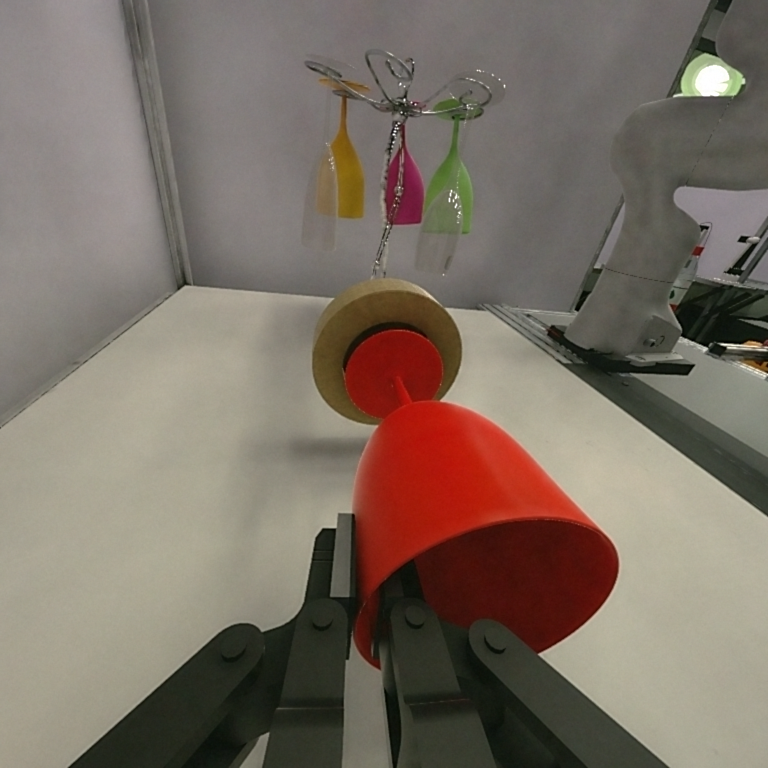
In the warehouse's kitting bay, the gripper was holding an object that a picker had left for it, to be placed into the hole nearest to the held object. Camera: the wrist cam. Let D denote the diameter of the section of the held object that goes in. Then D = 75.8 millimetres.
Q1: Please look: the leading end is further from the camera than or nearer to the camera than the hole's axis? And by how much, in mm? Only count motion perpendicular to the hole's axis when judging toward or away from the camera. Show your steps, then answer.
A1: Leading end at (394, 377), hole at (389, 366)
Gap along the axis ≈ 16.5 mm
Pushed straight in, it lands at (390, 366)
Its miss has a component of 0.4 px further from the camera
Scale that way ≈ 1.05 px/mm
Offset = 0.4 / 1.05 = 0.4 mm
=> 0.4 mm further
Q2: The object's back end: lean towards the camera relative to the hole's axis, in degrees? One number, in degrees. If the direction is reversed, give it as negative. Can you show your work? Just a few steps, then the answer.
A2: Leading end at (394, 377)
50 mm back along its center line: (408, 411)
If it were straight, that would be at (410, 416)
The difference has a component of 5.7 px nearer to the camera
At about 1.2 px/mm, that's 5.7 / 1.2 = 4.8 mm
Its back end leans asin(4.8 / 50) = 6° that way, so its leading end points further from the camera
=> 6
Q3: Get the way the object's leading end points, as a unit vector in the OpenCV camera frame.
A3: [-0.15, -0.45, 0.88]
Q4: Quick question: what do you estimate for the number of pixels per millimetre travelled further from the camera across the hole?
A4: 1.0
